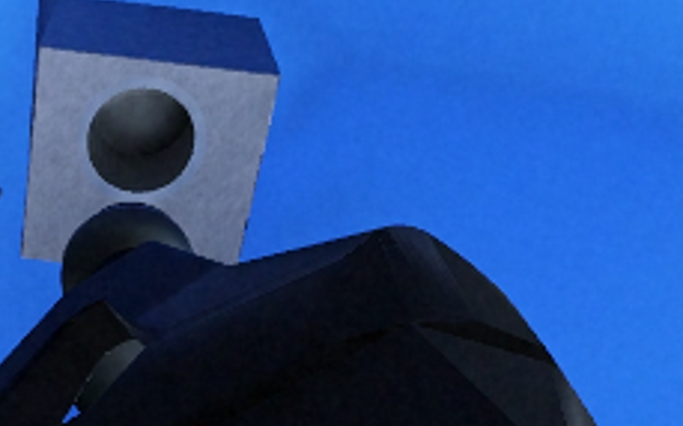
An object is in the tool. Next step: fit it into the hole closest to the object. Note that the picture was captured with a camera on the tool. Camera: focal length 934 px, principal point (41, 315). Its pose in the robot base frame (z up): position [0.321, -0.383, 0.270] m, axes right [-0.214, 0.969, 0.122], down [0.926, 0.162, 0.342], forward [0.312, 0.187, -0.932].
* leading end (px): (131, 245)
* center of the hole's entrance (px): (140, 141)
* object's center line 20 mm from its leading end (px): (125, 313)
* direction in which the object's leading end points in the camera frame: [0.12, -0.50, 0.86]
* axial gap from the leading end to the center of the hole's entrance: 52.6 mm
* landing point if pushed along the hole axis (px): (138, 125)

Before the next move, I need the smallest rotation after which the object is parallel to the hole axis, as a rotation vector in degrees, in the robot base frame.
[-1, 0, 0]

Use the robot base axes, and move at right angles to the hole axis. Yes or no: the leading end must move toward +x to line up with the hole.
yes

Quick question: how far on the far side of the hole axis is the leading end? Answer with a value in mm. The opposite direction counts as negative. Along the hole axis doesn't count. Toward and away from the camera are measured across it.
-3.2

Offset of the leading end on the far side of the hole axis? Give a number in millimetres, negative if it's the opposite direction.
-3.2

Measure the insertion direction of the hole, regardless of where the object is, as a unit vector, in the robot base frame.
[-0.22, 0.18, -0.96]

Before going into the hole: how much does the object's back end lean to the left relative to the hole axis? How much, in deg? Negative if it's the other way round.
1
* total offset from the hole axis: 3.2 mm
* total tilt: 1°
